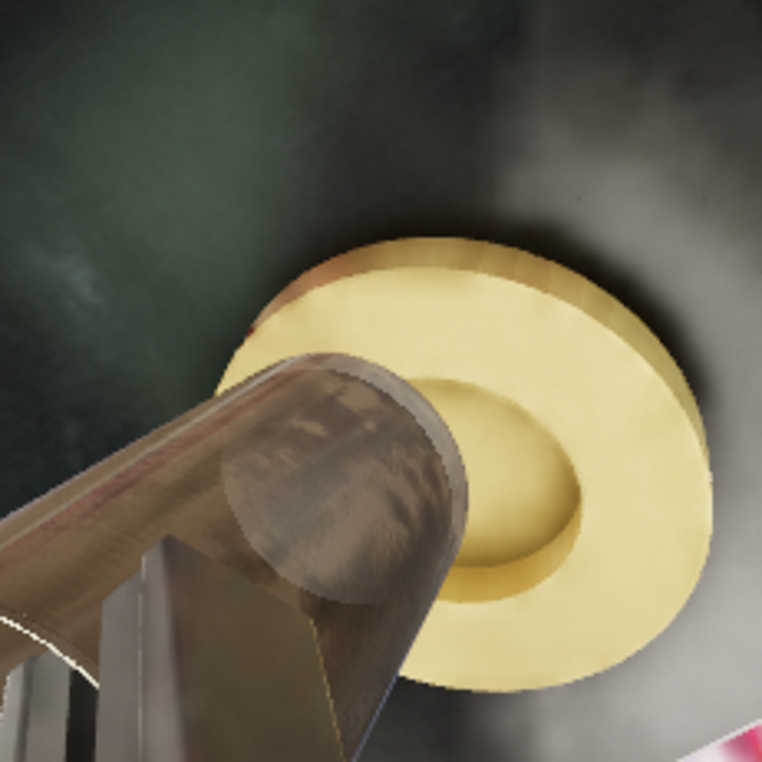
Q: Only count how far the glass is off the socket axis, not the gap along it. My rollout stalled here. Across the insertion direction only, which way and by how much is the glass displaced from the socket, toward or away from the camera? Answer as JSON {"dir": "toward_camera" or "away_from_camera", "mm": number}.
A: {"dir": "toward_camera", "mm": 3.8}

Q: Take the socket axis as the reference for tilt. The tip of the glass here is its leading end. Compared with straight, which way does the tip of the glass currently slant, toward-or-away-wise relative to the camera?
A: Away from the camera

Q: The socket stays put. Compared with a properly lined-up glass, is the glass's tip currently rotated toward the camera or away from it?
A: The tip is rotated 7.0° away from the camera.

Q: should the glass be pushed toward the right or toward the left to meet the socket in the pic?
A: toward the right

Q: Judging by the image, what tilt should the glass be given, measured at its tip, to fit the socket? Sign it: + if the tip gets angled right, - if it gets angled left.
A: -12.2°

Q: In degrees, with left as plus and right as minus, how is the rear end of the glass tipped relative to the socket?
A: +12.2°

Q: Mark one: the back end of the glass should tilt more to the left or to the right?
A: right
